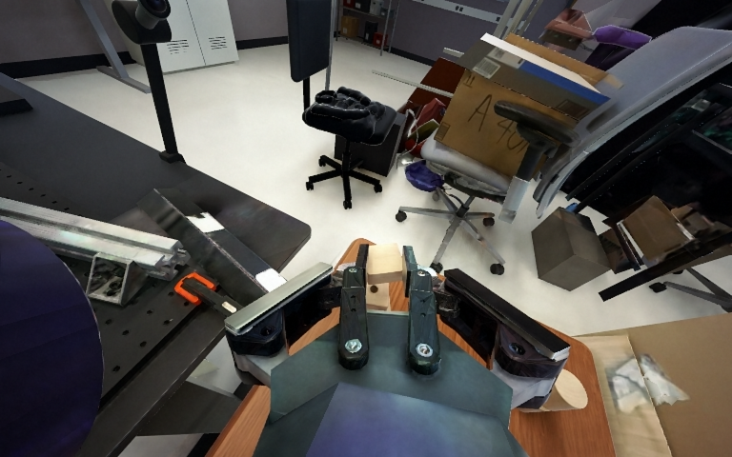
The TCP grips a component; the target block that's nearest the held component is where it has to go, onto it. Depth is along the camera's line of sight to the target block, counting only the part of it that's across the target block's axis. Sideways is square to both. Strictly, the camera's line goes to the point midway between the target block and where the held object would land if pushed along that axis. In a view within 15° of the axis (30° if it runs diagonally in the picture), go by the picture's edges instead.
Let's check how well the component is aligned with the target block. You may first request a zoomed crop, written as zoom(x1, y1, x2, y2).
zoom(340, 220, 440, 320)
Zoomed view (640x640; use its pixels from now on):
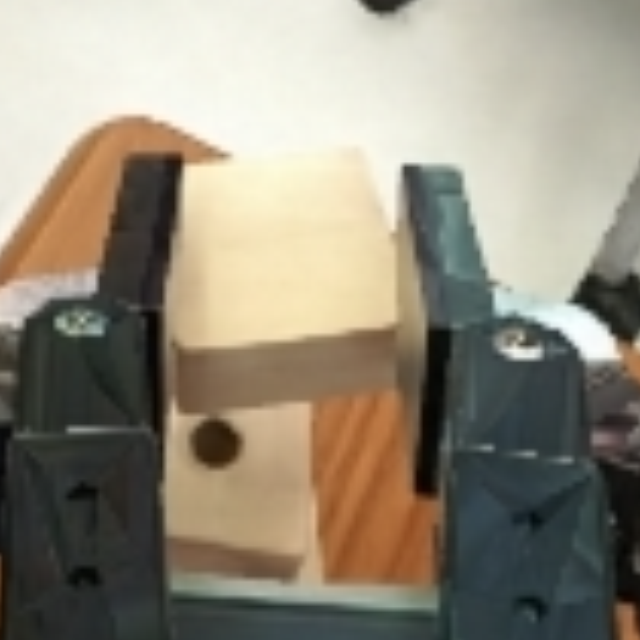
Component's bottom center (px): (270, 310)
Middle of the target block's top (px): (216, 442)
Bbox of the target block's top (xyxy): [106, 336, 314, 557]
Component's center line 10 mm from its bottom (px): (273, 263)
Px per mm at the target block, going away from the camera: 6.1
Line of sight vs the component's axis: 36°
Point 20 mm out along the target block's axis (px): (244, 376)
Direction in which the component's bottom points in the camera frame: [0.02, 0.72, 0.70]
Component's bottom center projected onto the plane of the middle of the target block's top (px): (218, 433)
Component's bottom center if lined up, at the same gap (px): (268, 320)
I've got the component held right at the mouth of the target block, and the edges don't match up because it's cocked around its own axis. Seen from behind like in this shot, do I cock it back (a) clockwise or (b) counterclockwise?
a
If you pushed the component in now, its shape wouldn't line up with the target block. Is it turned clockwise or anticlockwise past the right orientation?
It's turned anticlockwise past it.
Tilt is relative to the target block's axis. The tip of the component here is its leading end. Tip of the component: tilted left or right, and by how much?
Right by 11°
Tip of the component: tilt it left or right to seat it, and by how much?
Left by 11°
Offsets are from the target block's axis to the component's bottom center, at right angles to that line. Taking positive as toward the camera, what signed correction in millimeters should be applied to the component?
+1.5 mm
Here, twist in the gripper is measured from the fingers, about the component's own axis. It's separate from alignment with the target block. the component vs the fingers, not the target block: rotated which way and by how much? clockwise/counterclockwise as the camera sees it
counterclockwise, 12°
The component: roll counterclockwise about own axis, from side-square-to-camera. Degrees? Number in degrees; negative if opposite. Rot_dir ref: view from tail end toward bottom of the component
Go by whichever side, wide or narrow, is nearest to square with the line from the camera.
14
